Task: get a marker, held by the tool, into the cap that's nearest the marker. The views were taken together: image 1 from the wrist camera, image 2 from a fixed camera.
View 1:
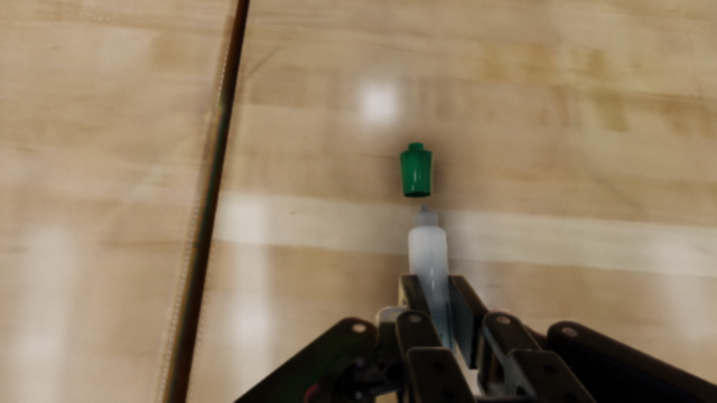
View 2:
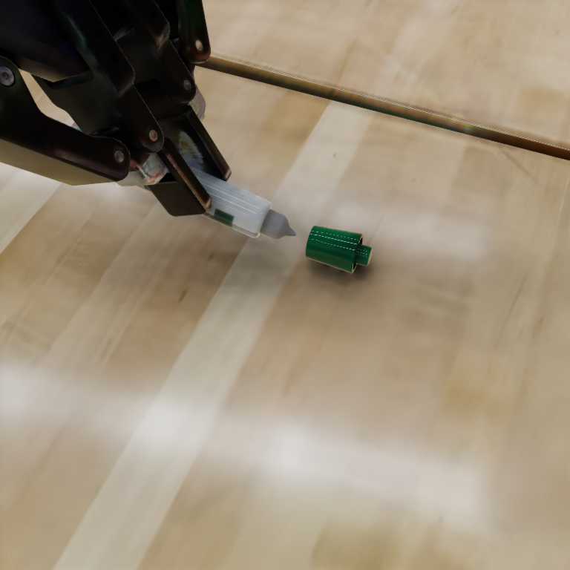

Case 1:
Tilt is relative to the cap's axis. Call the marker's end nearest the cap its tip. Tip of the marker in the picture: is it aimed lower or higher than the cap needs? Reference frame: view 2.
lower

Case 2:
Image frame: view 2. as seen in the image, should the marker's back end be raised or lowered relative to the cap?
it should be lowered.

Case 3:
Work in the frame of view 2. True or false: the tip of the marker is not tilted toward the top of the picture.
True

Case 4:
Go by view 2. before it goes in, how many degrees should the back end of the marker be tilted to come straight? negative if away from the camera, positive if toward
-11°

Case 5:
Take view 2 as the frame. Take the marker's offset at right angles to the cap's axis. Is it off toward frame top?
Yes

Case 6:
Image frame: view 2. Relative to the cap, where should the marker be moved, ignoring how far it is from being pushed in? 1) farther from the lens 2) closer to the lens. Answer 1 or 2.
1

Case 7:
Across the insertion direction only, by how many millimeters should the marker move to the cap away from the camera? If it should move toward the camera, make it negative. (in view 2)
+6 mm
